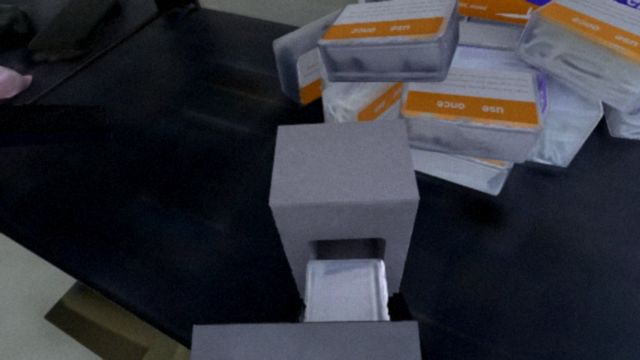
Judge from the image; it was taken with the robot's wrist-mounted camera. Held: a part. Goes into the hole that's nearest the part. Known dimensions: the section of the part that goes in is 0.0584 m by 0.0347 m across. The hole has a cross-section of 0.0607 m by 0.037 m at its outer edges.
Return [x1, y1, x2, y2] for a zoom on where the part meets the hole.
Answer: [280, 190, 420, 330]
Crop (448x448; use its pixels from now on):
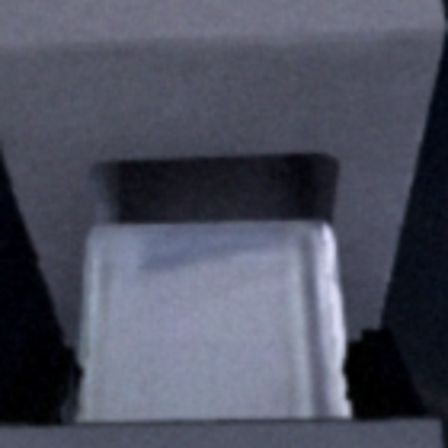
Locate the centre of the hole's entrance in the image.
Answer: (215, 247)
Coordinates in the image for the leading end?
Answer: (216, 299)
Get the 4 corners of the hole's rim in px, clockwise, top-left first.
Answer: (81, 160), (341, 152), (320, 315), (118, 319)
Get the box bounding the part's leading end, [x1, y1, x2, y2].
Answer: [90, 209, 326, 370]
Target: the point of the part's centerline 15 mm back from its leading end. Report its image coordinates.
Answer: (219, 394)
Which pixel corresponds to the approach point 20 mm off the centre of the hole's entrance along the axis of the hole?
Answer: (219, 369)
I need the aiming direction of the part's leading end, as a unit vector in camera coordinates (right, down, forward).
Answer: [0.02, -0.75, 0.66]
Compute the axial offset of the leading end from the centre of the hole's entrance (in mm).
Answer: 9.8 mm
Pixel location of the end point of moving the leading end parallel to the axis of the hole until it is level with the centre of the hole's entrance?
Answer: (214, 241)
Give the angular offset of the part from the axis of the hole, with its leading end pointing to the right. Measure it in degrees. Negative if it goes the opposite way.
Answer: 0
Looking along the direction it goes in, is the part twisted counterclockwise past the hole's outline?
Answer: Yes.
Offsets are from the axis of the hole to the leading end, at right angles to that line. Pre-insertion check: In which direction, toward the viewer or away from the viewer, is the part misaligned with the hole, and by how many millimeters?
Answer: Toward the viewer, 2.2 mm
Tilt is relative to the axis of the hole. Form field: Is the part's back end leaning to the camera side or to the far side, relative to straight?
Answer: The back end leans 3° to the camera side.
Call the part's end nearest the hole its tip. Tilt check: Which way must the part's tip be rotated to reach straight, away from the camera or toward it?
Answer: The tip must be rotated 3° toward the camera.
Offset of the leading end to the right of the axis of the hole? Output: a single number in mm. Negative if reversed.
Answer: -0.1
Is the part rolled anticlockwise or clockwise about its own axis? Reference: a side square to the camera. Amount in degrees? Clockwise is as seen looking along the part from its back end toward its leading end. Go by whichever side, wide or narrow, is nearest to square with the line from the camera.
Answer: Anticlockwise, 2 deg
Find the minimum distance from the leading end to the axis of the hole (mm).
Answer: 2.2 mm
